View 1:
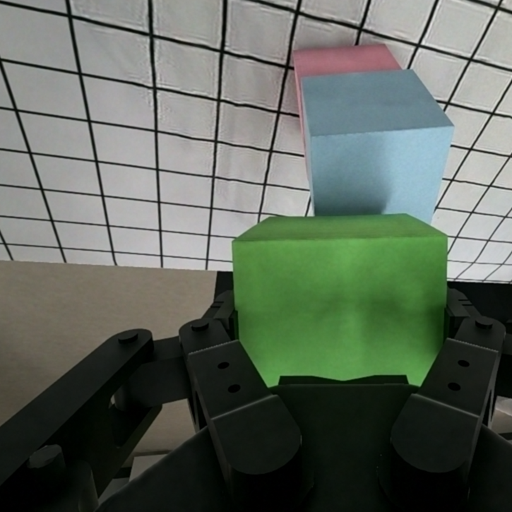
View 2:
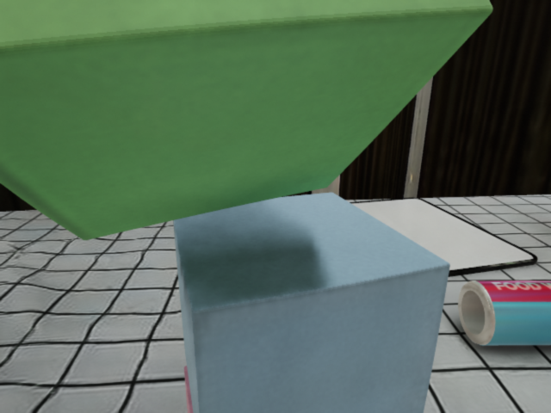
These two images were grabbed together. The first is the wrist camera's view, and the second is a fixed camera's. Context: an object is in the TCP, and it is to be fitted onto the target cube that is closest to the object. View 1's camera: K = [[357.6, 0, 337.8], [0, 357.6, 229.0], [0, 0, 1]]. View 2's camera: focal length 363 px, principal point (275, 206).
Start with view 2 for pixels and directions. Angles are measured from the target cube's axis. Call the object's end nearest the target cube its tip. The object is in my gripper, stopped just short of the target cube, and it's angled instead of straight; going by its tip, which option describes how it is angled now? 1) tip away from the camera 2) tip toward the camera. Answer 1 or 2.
2
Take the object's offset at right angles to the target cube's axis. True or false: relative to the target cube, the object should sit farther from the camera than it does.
True
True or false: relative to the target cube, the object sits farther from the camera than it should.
False
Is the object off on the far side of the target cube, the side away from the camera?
No
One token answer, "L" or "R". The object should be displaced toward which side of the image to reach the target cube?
R
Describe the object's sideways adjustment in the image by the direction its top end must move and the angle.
Right, 15.3°
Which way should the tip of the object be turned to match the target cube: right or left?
Left
